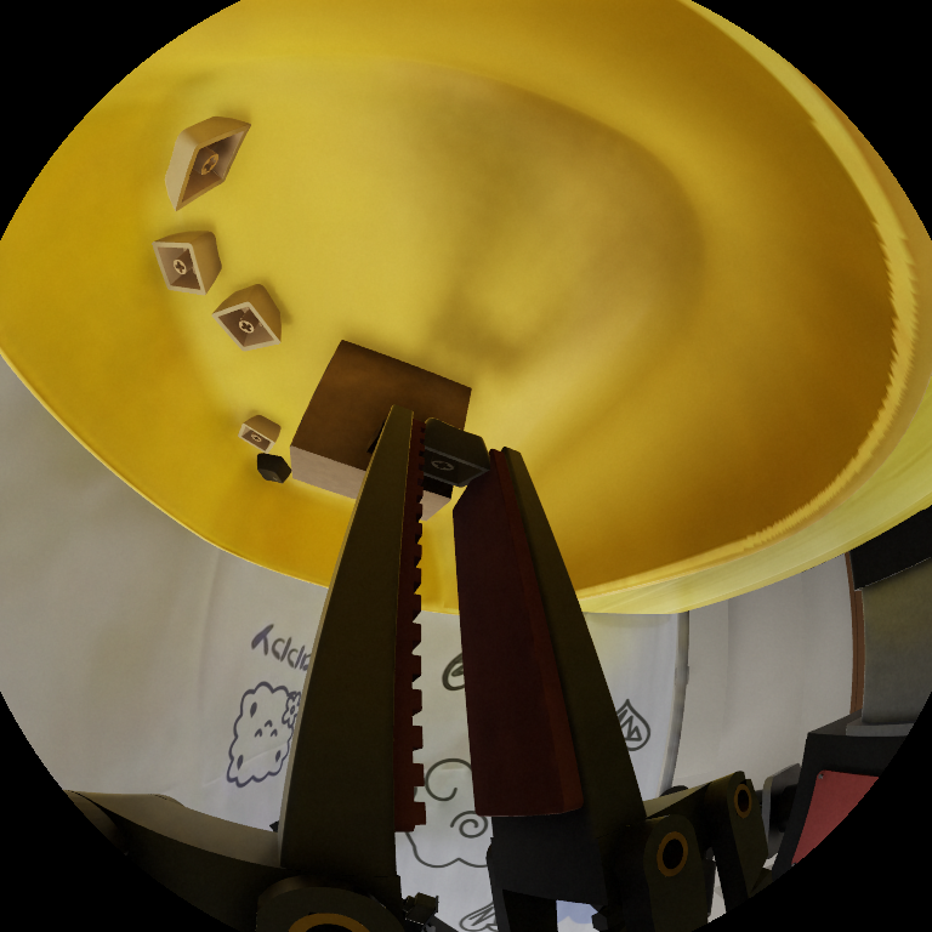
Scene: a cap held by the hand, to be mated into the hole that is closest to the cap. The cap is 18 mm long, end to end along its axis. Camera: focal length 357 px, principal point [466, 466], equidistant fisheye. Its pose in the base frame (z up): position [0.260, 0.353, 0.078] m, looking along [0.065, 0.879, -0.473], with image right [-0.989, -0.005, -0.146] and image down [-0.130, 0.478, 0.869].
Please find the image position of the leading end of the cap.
[433, 459]
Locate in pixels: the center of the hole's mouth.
[405, 444]
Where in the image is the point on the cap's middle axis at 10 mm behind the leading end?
[447, 449]
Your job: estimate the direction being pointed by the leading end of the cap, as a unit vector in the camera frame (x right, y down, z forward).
[-0.40, 0.22, 0.89]
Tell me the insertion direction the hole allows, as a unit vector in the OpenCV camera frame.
[-0.40, 0.39, 0.83]
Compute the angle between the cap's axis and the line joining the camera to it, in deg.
23
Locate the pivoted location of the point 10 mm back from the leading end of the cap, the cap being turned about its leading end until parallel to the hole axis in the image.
[447, 442]
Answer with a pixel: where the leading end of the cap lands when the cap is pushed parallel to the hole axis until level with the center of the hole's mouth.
[429, 465]
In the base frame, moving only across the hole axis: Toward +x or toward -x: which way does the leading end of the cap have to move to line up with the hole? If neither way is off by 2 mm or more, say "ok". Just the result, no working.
+x
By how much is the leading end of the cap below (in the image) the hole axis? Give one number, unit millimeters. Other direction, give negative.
+4.8
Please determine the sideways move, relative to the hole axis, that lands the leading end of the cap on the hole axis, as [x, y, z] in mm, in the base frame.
[6.9, -3.0, -3.7]
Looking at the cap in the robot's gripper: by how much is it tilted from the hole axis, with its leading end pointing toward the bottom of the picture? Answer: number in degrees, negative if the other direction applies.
-10
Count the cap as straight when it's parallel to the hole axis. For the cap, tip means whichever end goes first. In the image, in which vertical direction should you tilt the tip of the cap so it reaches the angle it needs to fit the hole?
Down
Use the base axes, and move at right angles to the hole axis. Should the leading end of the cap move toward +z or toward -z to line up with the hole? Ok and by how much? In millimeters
3.7 mm -z
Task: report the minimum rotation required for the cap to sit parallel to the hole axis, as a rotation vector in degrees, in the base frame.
[9, -4, 2]
